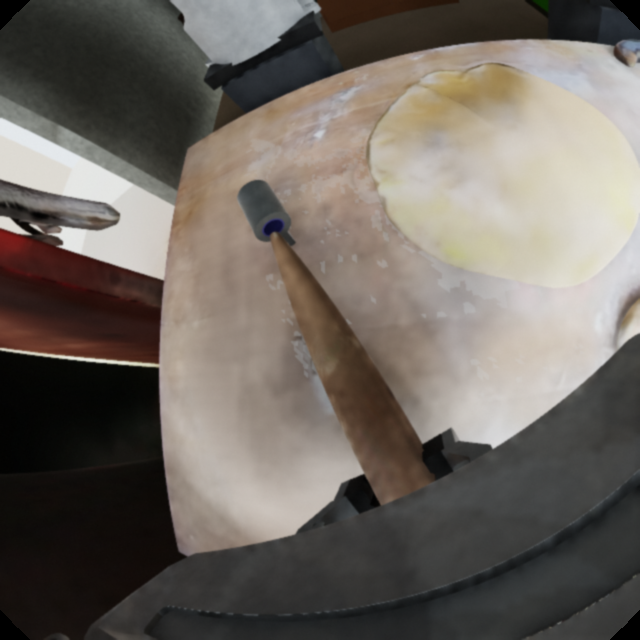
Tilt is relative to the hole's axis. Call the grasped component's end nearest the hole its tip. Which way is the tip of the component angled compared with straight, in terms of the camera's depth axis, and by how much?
Away from the camera, 3°
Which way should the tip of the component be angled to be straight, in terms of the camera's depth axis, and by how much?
Toward the camera, 3°
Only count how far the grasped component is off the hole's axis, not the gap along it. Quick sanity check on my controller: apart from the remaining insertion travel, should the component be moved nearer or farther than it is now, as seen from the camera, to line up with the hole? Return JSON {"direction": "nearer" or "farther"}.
{"direction": "nearer"}
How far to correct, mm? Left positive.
-1.7 mm
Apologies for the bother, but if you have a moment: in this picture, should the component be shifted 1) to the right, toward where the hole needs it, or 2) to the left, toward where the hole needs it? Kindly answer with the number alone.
1
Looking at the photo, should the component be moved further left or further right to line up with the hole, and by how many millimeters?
Further right, 1.7 mm
